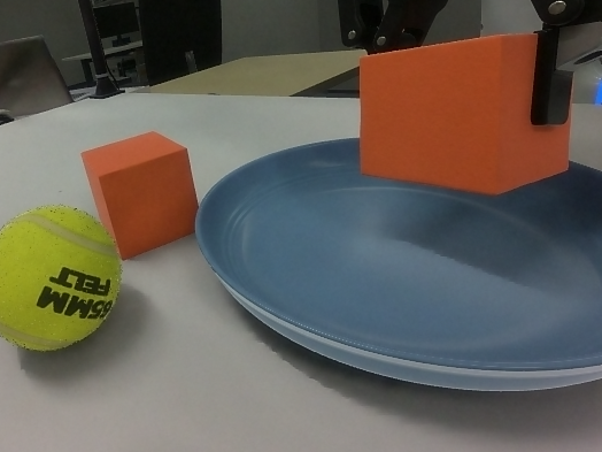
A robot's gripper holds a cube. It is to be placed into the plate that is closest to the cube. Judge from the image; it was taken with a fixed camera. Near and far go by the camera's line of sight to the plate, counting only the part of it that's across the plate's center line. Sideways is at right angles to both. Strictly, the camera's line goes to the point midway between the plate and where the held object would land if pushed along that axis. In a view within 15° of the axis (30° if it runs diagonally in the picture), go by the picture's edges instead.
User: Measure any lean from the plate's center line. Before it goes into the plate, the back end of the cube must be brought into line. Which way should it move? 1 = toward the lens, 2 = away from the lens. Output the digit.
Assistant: 1
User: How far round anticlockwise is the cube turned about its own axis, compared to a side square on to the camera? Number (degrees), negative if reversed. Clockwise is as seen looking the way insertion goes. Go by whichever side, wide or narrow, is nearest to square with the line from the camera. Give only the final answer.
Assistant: -27
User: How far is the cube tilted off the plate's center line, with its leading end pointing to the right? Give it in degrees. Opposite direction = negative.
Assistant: 1
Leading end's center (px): x=456, y=173
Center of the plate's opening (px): x=385, y=200
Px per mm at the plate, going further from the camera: 0.9
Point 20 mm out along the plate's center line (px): x=385, y=164
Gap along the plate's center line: 10.9 mm
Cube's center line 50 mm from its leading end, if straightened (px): x=462, y=72
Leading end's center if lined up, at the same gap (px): x=385, y=181
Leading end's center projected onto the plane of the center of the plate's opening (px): x=455, y=192
